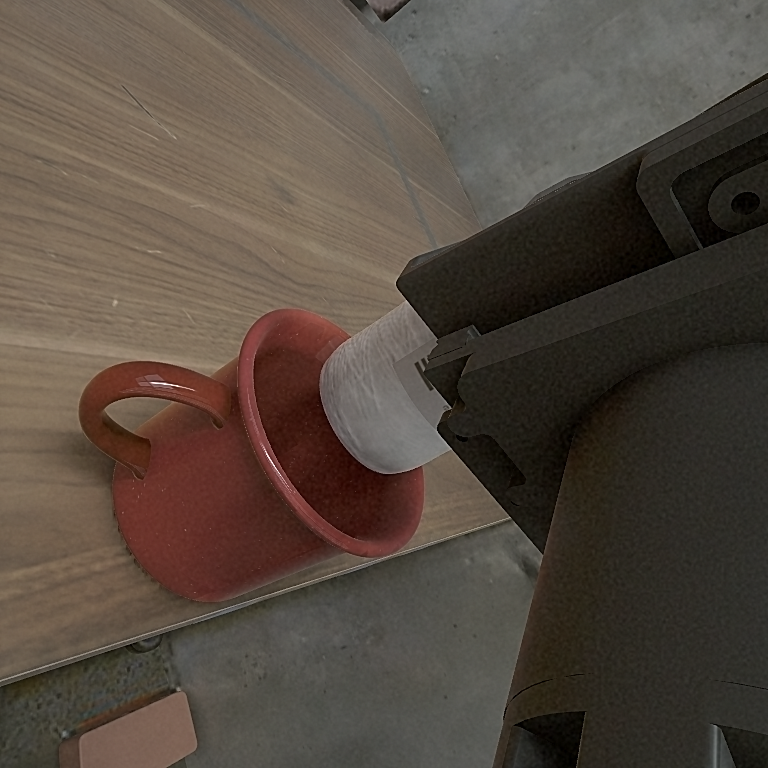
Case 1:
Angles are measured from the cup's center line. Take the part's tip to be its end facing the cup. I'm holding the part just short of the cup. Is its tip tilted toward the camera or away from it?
Toward the camera.

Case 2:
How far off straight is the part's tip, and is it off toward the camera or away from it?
4°, toward the camera
